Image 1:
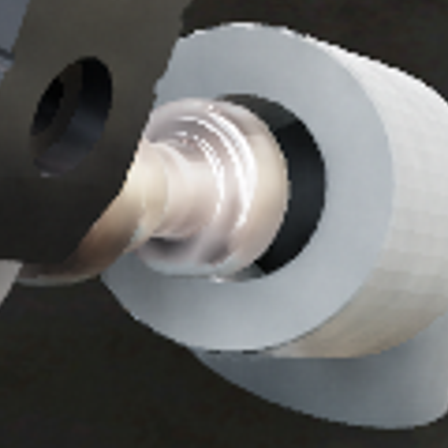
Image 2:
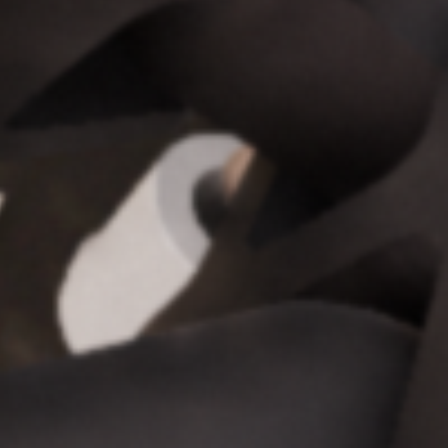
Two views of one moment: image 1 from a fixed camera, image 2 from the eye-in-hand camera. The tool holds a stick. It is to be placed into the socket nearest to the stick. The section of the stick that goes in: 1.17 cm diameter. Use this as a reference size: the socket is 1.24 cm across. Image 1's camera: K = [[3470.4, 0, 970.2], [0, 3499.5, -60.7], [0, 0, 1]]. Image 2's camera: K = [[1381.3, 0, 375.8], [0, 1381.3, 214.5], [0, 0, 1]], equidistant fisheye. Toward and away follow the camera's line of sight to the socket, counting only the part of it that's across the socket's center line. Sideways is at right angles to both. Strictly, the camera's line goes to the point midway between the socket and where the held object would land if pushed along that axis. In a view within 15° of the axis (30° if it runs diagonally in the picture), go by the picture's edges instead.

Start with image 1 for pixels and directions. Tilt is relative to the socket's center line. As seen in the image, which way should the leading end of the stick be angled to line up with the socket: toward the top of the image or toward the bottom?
bottom

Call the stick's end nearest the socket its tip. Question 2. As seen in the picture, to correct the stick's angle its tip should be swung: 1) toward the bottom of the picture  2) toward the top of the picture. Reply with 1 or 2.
1

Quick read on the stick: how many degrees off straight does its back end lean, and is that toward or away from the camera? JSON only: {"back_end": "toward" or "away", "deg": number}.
{"back_end": "away", "deg": 15}

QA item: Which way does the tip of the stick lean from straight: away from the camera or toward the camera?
The tip leans 15° toward the camera.

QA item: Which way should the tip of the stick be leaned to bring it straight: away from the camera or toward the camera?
The tip should be leaned 15° away from the camera.
